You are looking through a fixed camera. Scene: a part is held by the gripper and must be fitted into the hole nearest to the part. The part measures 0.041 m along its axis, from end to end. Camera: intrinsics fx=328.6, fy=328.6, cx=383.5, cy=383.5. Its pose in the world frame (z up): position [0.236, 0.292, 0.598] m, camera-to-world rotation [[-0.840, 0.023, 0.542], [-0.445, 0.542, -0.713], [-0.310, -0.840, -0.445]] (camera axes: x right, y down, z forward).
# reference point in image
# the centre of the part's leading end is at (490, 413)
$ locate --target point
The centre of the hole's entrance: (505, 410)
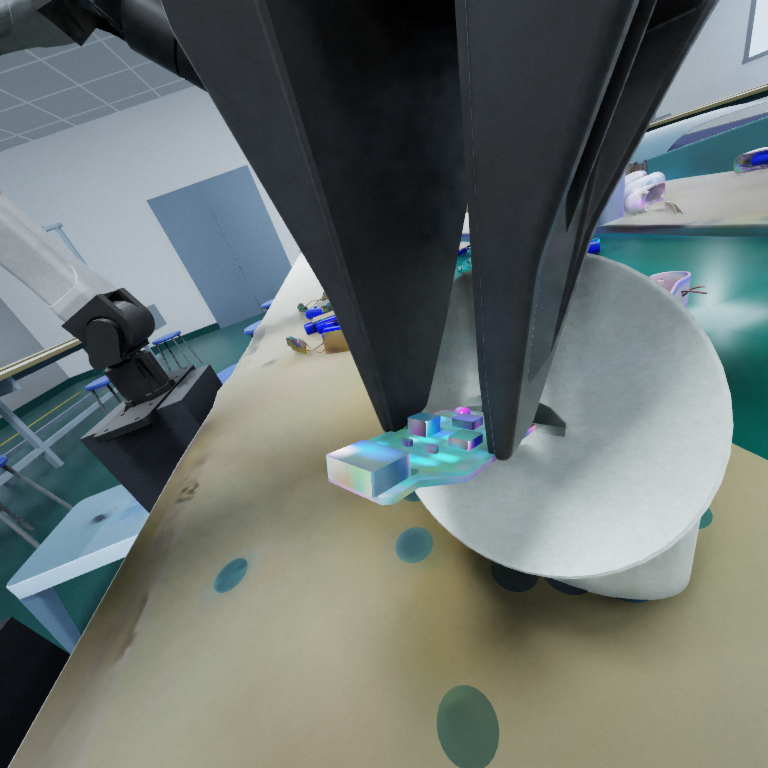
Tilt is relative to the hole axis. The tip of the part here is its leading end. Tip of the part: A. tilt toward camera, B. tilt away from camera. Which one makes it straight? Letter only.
B
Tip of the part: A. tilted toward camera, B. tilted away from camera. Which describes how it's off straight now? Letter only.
A
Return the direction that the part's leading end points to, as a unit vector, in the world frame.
[-0.18, -0.90, -0.39]
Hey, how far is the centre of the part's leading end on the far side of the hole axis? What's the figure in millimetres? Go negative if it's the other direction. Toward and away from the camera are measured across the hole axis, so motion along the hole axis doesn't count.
0.4
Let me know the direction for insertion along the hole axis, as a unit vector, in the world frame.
[-0.17, -0.82, -0.54]
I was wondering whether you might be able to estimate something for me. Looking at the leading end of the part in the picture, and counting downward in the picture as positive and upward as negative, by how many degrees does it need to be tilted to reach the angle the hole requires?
+9°
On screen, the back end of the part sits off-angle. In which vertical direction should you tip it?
Up
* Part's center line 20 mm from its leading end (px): (439, 440)
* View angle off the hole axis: 23 degrees
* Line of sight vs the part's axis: 29 degrees
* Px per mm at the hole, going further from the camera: 4.2
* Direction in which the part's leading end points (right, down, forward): [0.67, -0.16, 0.72]
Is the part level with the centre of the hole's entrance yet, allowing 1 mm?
No
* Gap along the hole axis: 7.2 mm
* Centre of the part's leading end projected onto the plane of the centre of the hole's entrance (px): (503, 411)
